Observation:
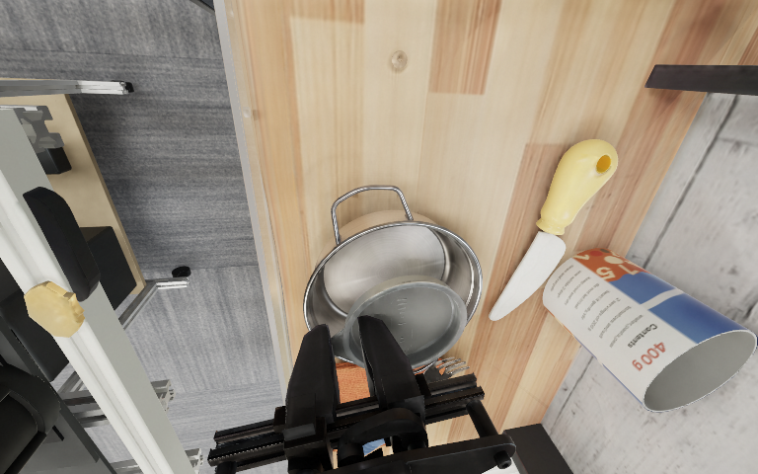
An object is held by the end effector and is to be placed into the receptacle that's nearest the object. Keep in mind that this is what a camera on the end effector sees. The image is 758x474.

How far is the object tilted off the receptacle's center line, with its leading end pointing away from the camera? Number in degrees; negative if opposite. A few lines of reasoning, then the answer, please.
Leading end at (402, 320)
10 mm back along its center line: (407, 335)
If it were straight, that would be at (407, 334)
The difference has a component of 0.9 px away from the camera
At about 1.4 px/mm, that's 0.9 / 1.4 = 0.6 mm
Its back end leans asin(0.6 / 10) = 3° that way, so its leading end points toward the camera
=> -3

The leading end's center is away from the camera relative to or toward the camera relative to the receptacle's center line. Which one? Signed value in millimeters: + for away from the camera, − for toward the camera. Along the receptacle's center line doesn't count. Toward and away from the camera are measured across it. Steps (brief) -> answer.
Leading end at (402, 320), receptacle at (397, 305)
Gap along the axis ≈ 6.0 mm
Pushed straight in, it lands at (399, 312)
Its miss has a component of 7.6 px away from the camera
Scale that way ≈ 1.38 px/mm
Offset = 7.6 / 1.38 = 5.5 mm
=> 5.5

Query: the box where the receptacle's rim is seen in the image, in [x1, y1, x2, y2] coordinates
[307, 226, 479, 364]

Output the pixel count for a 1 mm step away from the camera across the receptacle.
1.4

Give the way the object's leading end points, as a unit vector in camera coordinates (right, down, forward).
[-0.20, -0.52, 0.83]

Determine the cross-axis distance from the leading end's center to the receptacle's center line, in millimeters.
5.5 mm
